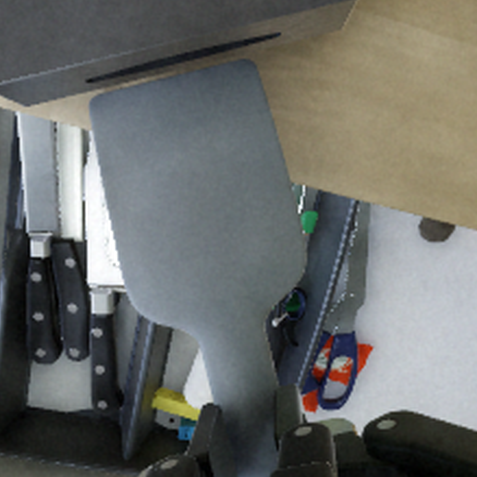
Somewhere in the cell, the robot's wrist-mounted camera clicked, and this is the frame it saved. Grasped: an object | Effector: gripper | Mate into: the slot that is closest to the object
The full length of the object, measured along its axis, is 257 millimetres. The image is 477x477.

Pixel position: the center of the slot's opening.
(183, 57)
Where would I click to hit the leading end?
(169, 76)
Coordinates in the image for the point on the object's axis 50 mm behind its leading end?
(208, 230)
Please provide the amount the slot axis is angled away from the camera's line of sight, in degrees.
74°
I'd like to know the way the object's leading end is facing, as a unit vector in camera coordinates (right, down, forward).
[-0.25, -0.97, 0.07]
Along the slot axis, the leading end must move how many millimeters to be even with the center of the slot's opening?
2.7 mm
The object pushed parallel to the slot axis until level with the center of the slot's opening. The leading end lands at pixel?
(167, 67)
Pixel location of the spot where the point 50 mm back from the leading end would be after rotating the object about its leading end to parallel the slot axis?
(209, 230)
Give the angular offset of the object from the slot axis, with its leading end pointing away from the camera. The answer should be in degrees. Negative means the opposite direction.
6
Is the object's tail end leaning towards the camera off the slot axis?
yes
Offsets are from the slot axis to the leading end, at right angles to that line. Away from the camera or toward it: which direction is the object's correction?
Toward the camera.
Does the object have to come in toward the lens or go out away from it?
in
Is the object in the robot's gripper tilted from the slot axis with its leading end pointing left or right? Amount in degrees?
0°
